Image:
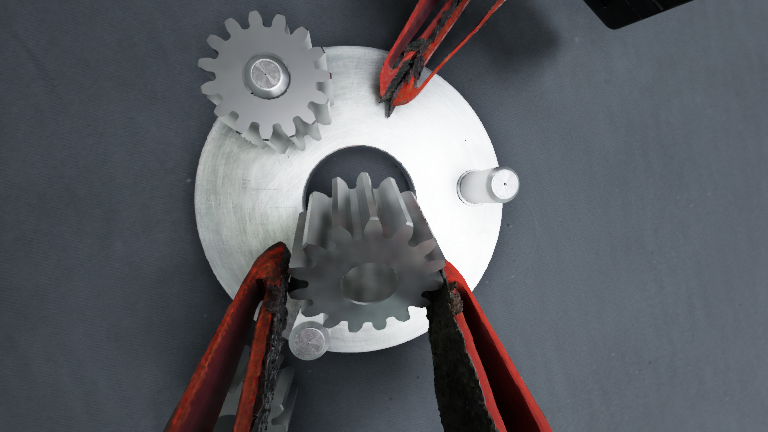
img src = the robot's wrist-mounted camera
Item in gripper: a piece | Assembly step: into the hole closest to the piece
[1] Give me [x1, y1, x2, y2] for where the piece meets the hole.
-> [210, 120, 470, 380]
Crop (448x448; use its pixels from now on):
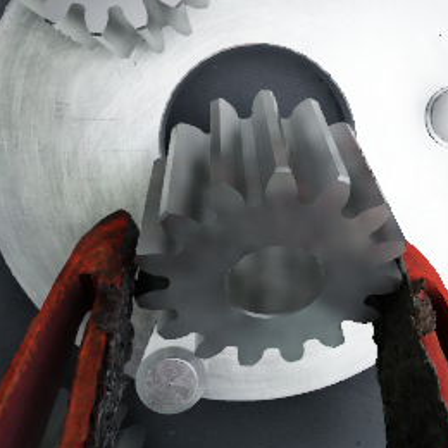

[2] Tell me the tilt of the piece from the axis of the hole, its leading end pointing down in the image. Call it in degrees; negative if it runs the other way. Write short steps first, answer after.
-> Leading end at (262, 187)
20 mm back along its center line: (272, 259)
If it were straight, that would be at (270, 199)
The difference has a component of 63.4 px down in the image
At about 6.22 px/mm, that's 63.4 / 6.22 = 10.2 mm
Its rear end leans asin(10.2 / 20) = 31° that way, so its leading end points up in the image
Answer: -31

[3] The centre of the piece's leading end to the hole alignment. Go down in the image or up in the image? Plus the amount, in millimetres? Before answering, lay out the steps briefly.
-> Leading end at (262, 187), hole at (260, 142)
Gap along the axis ≈ 29.4 mm
Pushed straight in, it lands at (254, 177)
Its miss has a component of 34.7 px down in the image
Scale that way ≈ 3.84 px/mm
Offset = 34.7 / 3.84 = 9.0 mm
Answer: up, 9.0 mm
